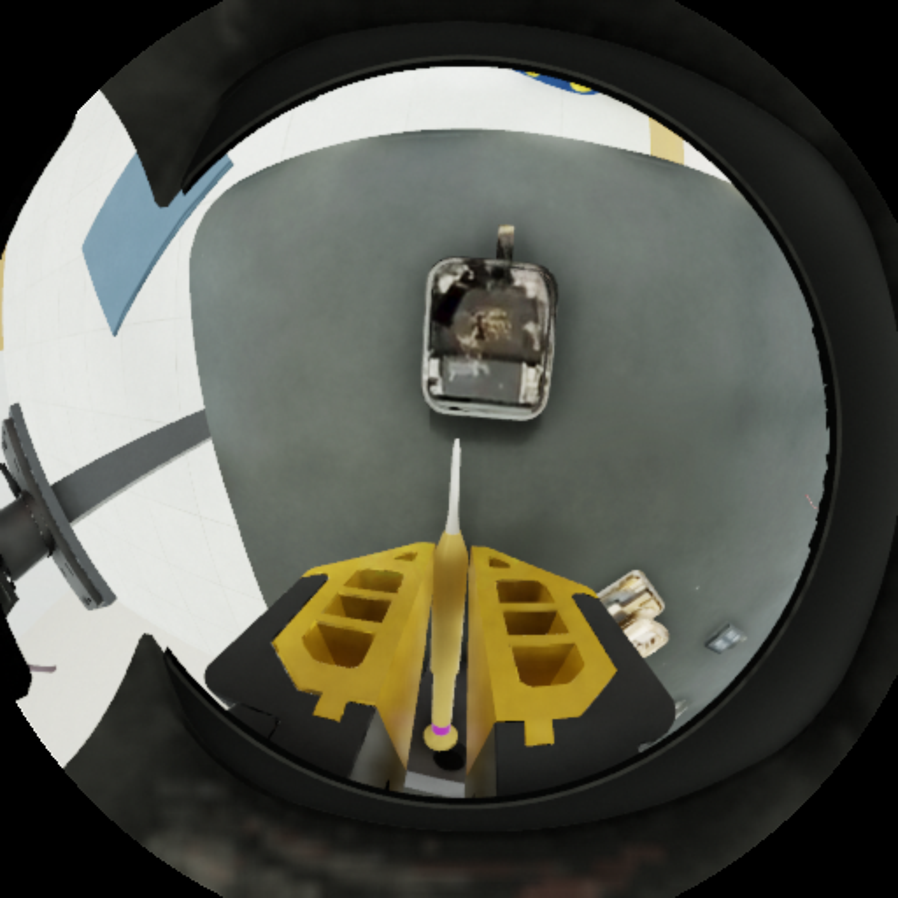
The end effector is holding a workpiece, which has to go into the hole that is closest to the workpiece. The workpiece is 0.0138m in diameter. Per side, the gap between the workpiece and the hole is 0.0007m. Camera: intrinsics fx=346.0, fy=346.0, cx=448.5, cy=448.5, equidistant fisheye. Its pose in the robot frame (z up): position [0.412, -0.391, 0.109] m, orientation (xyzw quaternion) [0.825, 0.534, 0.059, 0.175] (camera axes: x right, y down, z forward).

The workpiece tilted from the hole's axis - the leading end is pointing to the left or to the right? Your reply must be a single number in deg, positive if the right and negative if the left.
7
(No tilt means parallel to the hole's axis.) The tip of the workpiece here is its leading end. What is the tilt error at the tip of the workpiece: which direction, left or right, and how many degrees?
Right, 7°
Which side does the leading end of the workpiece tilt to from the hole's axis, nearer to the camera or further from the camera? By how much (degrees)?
9° nearer
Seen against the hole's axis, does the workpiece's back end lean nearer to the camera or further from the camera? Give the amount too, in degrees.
9° further
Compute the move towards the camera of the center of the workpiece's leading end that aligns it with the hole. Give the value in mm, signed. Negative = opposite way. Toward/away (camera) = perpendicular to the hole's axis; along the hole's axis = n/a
5.2
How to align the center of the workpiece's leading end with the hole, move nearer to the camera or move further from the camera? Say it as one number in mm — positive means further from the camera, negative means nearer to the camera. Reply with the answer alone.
-5.2
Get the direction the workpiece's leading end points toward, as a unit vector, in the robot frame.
[0.88, -0.44, 0.17]
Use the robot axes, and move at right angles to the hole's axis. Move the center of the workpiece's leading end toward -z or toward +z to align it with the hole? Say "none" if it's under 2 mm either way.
+z
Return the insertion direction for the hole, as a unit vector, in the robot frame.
[0.85, -0.52, 0.00]
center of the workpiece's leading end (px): [440, 739]
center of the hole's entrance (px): [451, 755]
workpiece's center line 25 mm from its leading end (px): [442, 707]
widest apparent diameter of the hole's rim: 36 px
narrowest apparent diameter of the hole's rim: 30 px
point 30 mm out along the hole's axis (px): [460, 732]
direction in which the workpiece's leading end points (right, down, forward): [-0.04, 0.98, 0.19]
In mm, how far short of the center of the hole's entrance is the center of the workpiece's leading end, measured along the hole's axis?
Unclear from this far: probably 0 to 6 mm. A closer look would settle it.
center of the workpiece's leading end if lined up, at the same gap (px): [452, 753]
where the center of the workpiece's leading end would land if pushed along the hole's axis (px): [439, 741]
